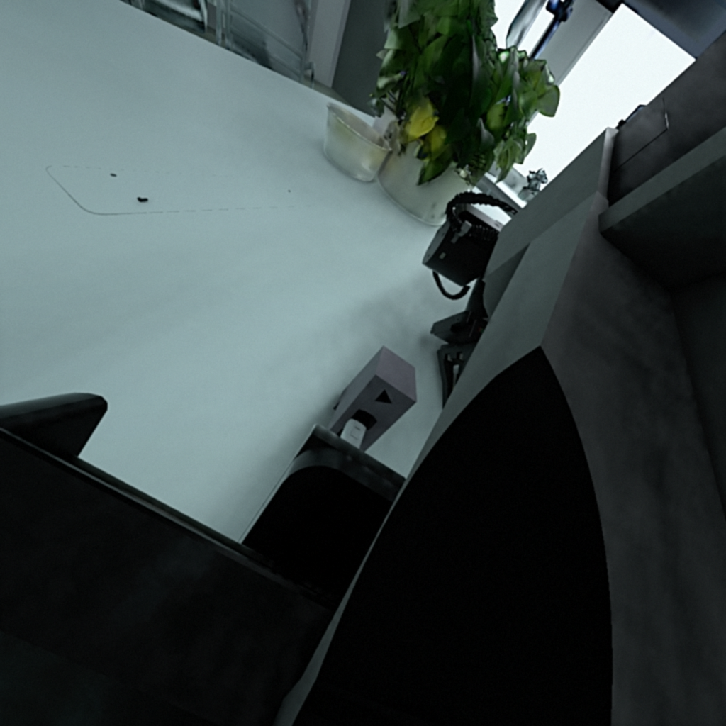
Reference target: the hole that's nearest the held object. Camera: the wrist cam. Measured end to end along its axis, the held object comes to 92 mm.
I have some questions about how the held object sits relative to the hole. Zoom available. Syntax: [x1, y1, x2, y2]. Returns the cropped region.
[300, 370, 400, 470]
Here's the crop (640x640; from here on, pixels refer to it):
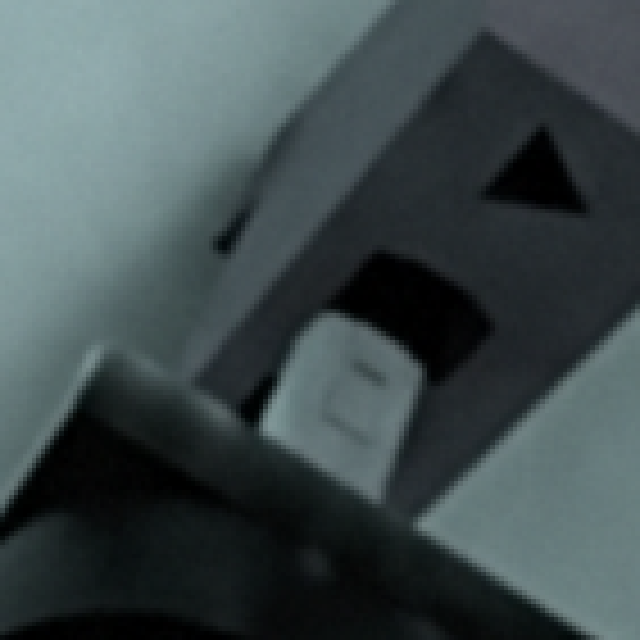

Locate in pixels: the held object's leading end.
[362, 354]

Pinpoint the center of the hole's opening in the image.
[411, 316]

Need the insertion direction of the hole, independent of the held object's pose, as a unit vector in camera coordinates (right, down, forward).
[0.19, -0.43, 0.88]

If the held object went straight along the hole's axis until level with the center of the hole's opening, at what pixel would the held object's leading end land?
[370, 328]

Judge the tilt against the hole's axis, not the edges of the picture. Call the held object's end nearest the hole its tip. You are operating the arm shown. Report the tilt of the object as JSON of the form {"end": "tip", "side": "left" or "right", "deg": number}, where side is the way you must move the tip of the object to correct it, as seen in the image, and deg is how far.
{"end": "tip", "side": "left", "deg": 3.6}

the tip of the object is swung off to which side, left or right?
right

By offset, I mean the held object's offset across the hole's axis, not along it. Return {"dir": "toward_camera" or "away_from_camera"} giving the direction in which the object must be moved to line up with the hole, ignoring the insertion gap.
{"dir": "toward_camera"}

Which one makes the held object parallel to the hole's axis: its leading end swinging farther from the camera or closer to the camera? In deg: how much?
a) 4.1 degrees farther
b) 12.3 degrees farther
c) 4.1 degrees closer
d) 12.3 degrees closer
b
